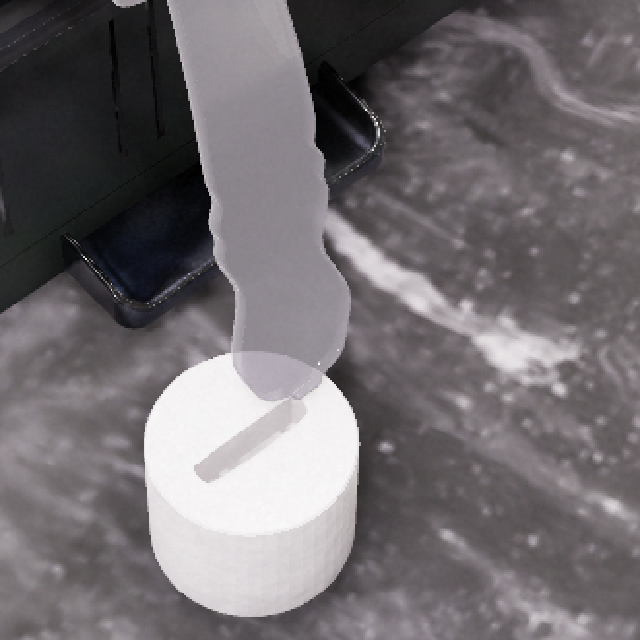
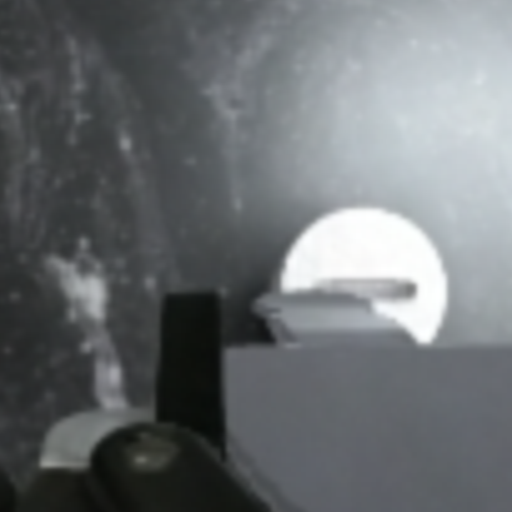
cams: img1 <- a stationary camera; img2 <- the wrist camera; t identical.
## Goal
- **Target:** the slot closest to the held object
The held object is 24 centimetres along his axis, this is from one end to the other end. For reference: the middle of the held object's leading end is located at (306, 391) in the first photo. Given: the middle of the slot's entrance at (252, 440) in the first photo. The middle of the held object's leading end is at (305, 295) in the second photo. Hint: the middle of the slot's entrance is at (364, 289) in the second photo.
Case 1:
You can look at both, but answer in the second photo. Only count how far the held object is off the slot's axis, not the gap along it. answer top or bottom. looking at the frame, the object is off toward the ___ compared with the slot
bottom

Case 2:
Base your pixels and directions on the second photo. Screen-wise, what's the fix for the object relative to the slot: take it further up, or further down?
Take it further up on the screen.

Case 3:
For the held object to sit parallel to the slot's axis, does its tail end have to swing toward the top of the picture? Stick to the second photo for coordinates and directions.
yes

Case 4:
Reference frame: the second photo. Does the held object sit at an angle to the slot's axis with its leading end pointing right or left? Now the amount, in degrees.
1° right
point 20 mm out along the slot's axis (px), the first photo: (251, 386)
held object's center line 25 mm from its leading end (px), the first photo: (290, 305)
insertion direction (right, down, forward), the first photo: [-0.08, 0.58, 0.81]
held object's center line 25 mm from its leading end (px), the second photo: (317, 306)
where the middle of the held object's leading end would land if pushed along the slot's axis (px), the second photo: (305, 295)
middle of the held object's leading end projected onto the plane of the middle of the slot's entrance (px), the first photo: (305, 393)

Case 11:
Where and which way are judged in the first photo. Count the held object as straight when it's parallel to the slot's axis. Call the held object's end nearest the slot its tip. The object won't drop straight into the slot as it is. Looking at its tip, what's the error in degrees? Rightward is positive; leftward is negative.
+7°

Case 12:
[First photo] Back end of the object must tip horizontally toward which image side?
Right
